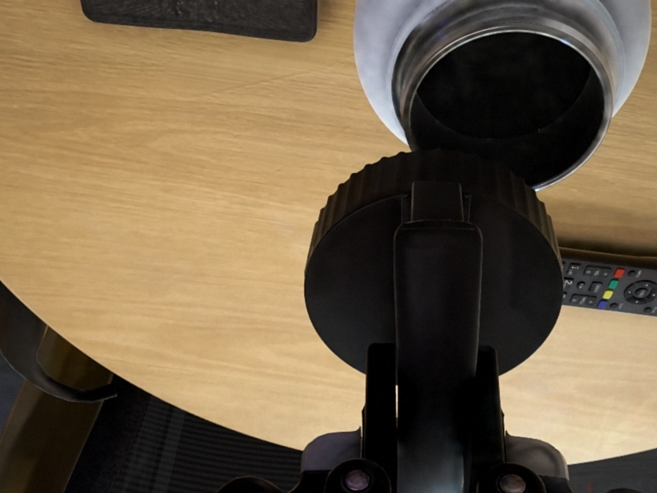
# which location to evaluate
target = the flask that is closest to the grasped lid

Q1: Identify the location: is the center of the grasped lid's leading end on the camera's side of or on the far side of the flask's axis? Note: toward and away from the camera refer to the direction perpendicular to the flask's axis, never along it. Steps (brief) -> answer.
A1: Leading end at [432, 254], flask at [506, 119]
Gap along the axis ≈ 27.5 mm
Pushed straight on, it lands at [432, 189]
Its miss has a component of 65.0 px away from the camera
Scale that way ≈ 2.72 px/mm
Offset = 65.0 / 2.72 = 23.9 mm
Answer: Far side

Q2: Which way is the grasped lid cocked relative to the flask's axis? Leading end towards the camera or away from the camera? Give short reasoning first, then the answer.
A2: Leading end at [432, 254]
50 mm back along its center line: [431, 382]
If it were straight, that would be at [432, 403]
The difference has a component of 18.8 px towards the camera
At about 2.42 px/mm, that's 18.8 / 2.42 = 7.8 mm
Its tail end leans asin(7.8 / 50) = 9° that way, so its leading end points away from the camera
Answer: Away

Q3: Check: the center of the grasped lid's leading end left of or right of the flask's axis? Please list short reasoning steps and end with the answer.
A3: Leading end at [432, 254], flask at [506, 119]
Gap along the axis ≈ 27.5 mm
Pushed straight on, it lands at [432, 189]
Its miss has a component of 77.7 px left
Scale that way ≈ 3.47 px/mm
Offset = 77.7 / 3.47 = 22.4 mm
Answer: Left

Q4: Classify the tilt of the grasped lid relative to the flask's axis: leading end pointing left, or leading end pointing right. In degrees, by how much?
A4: 0°
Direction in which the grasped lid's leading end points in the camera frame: [0.07, -0.64, 0.76]
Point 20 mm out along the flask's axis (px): [511, 165]
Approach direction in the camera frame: [0.05, -0.75, 0.65]
